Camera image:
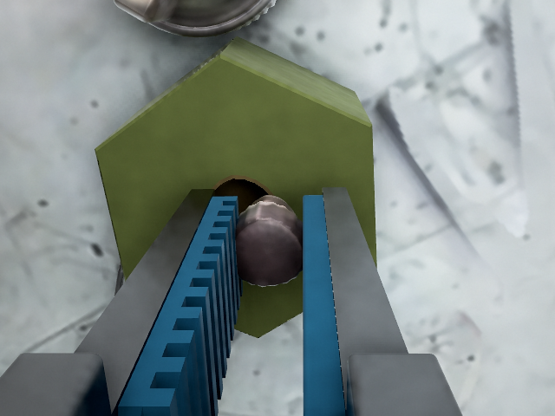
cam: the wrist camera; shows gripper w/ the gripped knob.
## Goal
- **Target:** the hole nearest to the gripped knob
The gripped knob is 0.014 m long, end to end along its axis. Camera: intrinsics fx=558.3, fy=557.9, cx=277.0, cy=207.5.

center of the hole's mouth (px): (240, 212)
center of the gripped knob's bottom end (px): (271, 214)
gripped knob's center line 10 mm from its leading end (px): (268, 241)
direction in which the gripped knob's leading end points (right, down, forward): [0.03, -0.39, 0.92]
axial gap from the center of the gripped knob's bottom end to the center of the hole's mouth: 7.2 mm
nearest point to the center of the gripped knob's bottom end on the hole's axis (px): (237, 229)
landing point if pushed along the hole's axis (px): (272, 199)
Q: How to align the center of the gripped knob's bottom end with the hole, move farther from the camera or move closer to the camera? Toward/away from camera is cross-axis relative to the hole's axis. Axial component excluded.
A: farther
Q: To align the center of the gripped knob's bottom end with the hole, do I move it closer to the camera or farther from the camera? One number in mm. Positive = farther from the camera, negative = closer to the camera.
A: +3.6
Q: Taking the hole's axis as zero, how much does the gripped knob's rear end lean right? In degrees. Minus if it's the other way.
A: 0
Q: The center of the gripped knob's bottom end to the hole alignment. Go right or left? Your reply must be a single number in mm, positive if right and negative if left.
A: -5.3
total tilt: 0 deg
